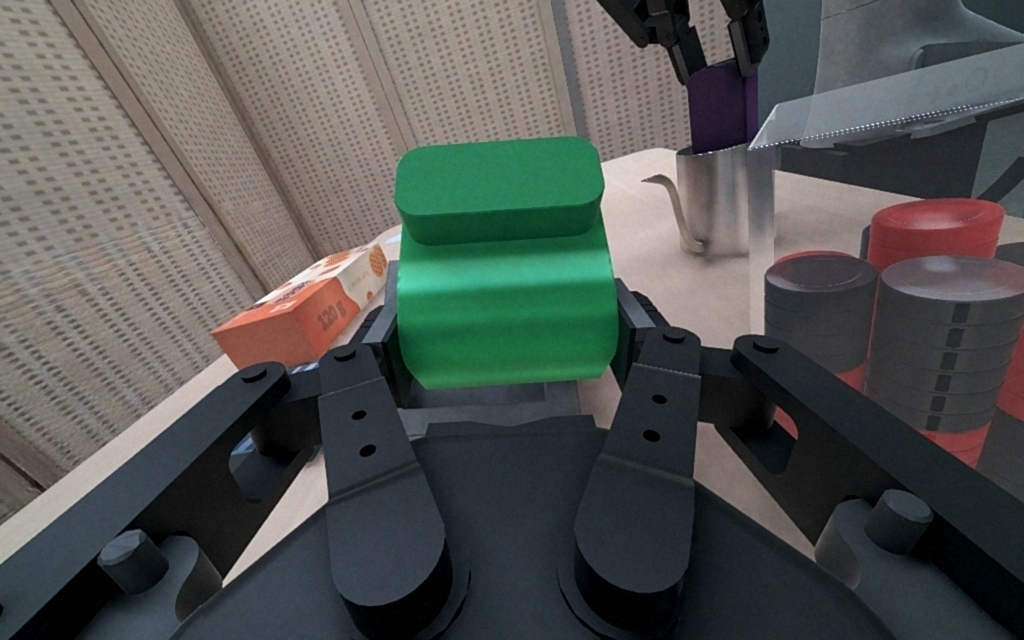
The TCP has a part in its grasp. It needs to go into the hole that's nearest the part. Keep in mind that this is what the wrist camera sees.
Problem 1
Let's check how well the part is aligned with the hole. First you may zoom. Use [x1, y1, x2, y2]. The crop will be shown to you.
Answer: [250, 120, 700, 570]
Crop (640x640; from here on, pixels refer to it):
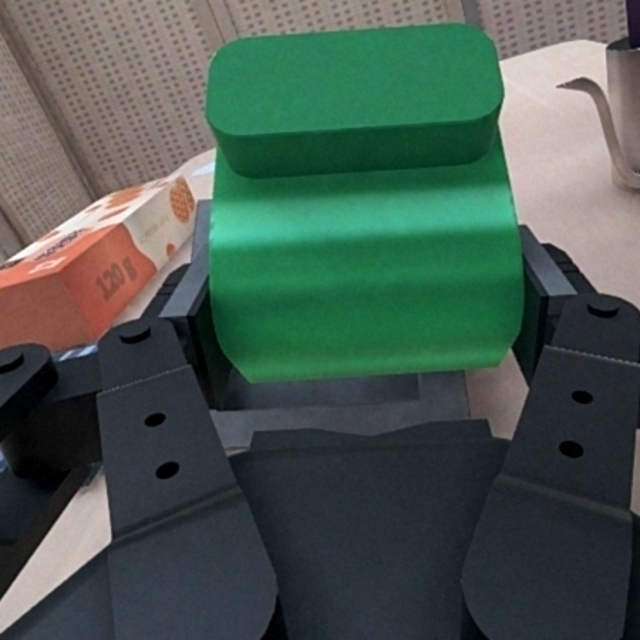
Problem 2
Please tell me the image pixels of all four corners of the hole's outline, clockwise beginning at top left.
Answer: [229, 236], [405, 226], [424, 398], [215, 412]
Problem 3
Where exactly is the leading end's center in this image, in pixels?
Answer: [367, 264]
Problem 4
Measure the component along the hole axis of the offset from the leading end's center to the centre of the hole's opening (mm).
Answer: 36
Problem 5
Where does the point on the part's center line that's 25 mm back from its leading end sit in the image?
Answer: [363, 213]
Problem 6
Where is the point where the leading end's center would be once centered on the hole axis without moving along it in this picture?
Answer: [306, 254]
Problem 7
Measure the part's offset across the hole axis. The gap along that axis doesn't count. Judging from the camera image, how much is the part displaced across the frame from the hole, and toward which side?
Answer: 16 mm toward the right
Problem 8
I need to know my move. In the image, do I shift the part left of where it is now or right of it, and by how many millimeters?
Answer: Left of it, 16 mm
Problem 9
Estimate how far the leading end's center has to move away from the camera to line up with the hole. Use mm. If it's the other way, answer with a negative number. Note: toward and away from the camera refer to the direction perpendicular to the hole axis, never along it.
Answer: 6
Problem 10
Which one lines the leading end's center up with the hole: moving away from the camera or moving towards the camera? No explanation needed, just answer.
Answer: away
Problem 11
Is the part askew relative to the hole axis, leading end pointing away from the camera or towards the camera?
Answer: away
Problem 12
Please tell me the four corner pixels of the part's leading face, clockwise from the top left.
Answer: [257, 177], [467, 163], [500, 367], [249, 384]
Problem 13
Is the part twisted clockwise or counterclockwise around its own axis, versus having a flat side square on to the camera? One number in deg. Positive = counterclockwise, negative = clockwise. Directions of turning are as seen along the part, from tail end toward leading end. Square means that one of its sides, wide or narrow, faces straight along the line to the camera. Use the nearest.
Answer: -2
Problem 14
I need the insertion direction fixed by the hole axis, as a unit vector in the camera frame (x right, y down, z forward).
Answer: [0.01, 0.48, 0.88]
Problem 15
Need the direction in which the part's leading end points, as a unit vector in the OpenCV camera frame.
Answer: [0.03, 0.43, 0.90]
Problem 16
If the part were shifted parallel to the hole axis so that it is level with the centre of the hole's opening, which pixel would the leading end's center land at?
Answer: [369, 319]
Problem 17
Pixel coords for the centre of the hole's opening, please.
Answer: [318, 311]
